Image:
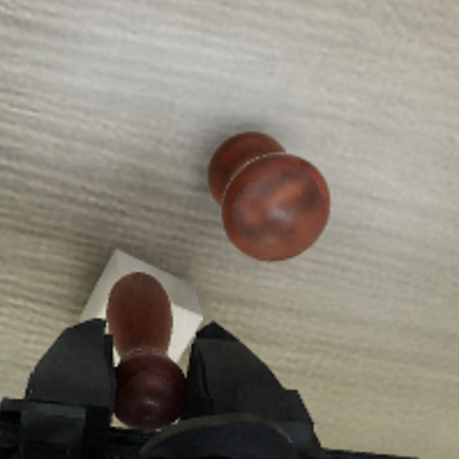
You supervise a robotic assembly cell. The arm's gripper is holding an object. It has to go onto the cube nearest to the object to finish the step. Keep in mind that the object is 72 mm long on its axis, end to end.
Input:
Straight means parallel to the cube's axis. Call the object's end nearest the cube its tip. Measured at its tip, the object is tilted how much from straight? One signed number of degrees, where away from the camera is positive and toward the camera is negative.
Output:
+3°
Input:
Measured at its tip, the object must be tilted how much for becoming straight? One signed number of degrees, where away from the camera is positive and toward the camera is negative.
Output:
-3°
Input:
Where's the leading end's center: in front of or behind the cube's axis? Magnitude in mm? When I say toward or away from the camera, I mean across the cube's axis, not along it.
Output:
14 mm in front
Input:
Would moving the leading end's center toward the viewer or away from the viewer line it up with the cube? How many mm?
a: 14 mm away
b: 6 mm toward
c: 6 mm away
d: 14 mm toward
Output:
a
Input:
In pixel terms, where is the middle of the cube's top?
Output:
(140, 336)
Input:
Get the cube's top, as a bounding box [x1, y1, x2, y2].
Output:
[78, 278, 204, 390]
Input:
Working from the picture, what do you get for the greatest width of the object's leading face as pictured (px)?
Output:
56
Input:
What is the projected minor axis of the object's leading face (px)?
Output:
53
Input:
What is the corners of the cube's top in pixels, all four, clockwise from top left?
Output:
(118, 278), (204, 318), (161, 390), (78, 354)
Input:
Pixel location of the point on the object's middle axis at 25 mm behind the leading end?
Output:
(140, 328)
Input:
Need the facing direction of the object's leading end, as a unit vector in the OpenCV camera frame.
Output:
[0.02, -0.42, 0.91]
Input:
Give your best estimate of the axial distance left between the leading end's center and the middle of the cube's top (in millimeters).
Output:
2
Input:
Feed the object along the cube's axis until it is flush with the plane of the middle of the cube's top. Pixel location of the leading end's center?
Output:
(137, 296)
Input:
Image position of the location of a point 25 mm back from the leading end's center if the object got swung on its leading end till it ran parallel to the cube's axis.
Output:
(141, 332)
